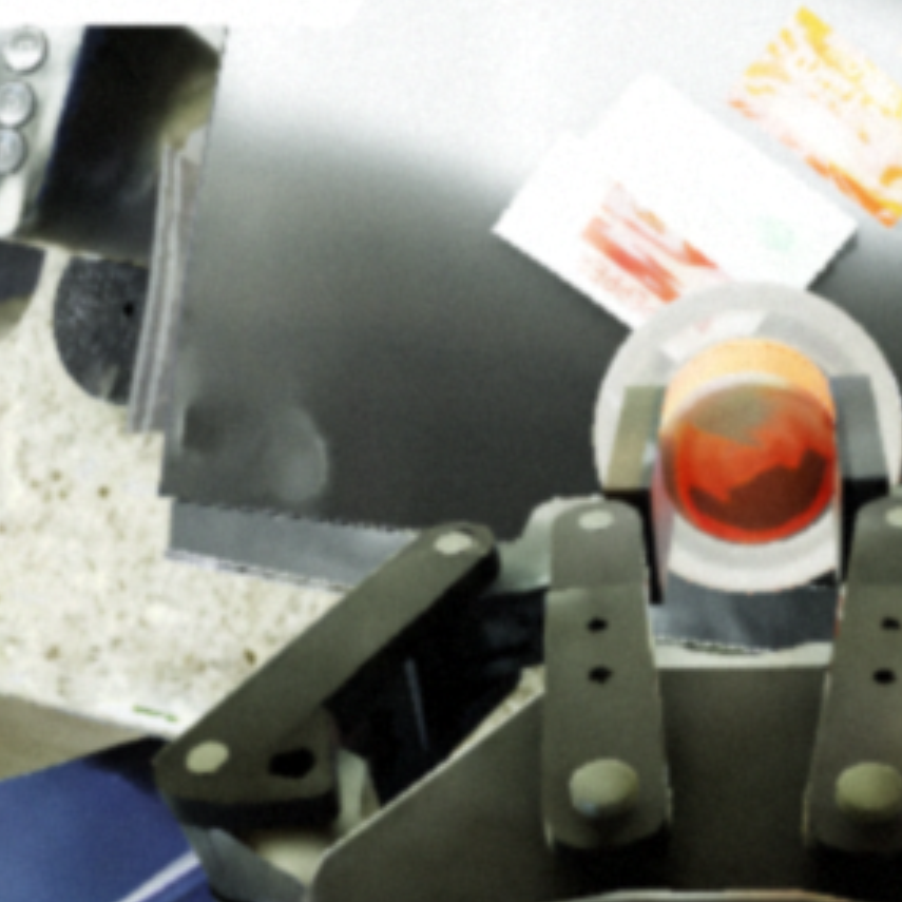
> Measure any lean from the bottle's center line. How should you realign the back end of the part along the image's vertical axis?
Tilt it up

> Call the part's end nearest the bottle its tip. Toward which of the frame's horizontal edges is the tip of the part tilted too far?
Toward the top edge

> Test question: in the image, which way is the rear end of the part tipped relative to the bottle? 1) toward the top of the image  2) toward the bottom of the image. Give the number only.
2
